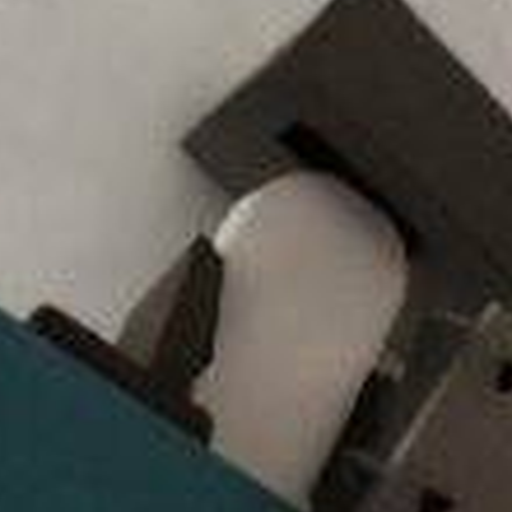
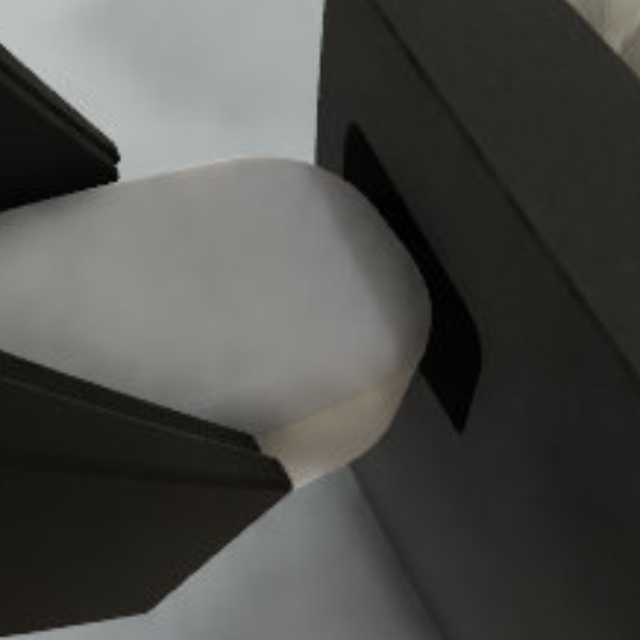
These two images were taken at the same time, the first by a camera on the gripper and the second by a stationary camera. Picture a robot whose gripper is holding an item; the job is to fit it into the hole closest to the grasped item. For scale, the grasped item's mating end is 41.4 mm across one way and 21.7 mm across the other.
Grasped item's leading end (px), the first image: (347, 203)
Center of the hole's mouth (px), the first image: (355, 195)
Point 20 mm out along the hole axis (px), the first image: (300, 258)
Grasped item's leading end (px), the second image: (381, 275)
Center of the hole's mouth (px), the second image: (399, 272)
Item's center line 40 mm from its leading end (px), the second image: (116, 361)
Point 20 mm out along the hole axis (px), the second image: (268, 314)
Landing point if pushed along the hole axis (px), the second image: (398, 269)
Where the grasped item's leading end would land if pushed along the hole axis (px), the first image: (354, 194)
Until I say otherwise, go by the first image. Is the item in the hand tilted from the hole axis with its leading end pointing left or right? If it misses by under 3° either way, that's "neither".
Left
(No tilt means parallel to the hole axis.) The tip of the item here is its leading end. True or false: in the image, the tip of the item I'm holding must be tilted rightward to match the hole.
True
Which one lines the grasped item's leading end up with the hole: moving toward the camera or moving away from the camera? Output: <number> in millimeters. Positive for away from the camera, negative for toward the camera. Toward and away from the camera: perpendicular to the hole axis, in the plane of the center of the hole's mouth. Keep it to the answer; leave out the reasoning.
0.3
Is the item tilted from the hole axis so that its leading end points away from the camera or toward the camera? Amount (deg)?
Away, 11°
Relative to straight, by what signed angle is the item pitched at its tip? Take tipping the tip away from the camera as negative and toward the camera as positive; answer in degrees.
-11°
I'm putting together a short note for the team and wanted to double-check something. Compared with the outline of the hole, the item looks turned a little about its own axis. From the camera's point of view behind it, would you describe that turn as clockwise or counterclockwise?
Clockwise
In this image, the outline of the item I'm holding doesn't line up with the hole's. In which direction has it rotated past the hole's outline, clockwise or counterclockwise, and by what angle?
Clockwise, 2°.
